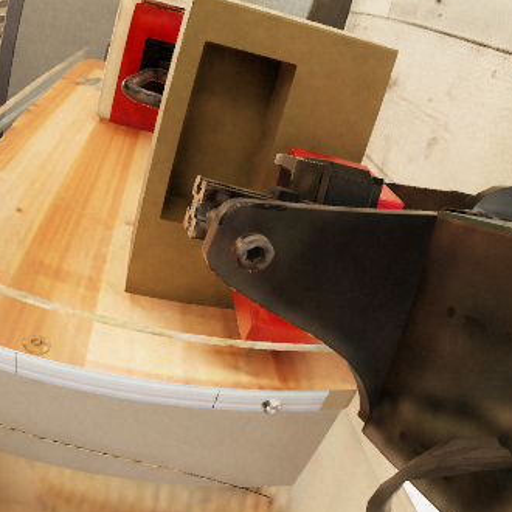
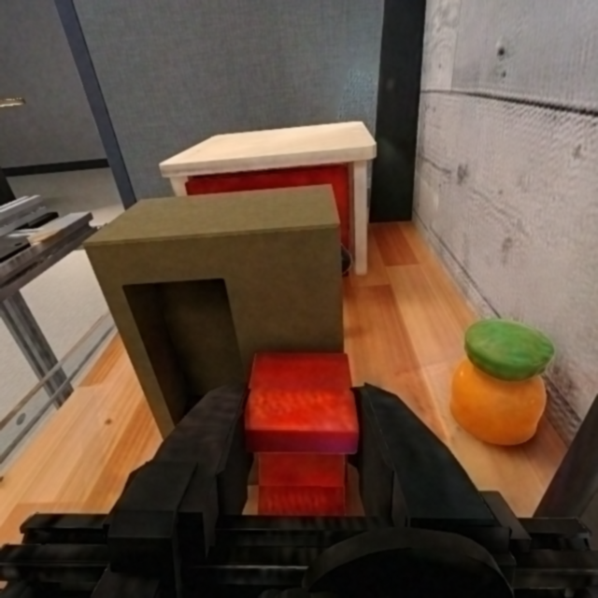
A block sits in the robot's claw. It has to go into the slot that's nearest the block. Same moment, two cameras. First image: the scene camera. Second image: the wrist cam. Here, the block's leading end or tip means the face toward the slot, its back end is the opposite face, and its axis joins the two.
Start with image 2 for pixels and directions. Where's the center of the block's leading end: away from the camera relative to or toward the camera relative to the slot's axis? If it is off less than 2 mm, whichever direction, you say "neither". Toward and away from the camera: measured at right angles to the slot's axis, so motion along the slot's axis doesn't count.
Away
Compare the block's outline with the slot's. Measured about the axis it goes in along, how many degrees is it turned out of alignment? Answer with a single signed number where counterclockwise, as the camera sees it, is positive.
-4 degrees
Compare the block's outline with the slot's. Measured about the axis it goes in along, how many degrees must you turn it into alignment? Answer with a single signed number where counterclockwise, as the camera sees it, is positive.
+4 degrees
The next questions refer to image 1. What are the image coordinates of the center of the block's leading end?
[296, 230]
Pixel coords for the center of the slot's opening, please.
[225, 146]
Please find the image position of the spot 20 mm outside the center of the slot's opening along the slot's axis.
[233, 172]
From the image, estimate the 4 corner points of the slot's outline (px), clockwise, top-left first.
[205, 40], [297, 64], [245, 234], [159, 219]
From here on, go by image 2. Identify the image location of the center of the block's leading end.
[301, 418]
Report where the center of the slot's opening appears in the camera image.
[196, 365]
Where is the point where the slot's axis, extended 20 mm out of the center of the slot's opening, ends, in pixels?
[178, 413]
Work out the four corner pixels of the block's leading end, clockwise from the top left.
[255, 350], [347, 351], [338, 472], [265, 471]
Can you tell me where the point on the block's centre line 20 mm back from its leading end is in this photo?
[301, 470]
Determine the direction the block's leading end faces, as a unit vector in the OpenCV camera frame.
[0.02, -0.52, 0.86]
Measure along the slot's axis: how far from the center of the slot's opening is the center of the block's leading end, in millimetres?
1 mm
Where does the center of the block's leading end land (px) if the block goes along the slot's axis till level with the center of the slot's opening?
[301, 416]
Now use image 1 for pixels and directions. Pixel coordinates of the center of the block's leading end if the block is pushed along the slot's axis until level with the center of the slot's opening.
[295, 229]
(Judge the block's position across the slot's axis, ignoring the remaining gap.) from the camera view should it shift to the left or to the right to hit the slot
to the left
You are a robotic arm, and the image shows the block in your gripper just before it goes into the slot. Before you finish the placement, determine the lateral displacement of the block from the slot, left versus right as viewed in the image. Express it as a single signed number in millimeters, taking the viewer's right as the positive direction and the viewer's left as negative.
+11 mm
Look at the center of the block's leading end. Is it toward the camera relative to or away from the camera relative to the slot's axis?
Away
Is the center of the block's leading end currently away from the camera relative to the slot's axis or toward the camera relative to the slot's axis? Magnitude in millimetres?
39 mm away
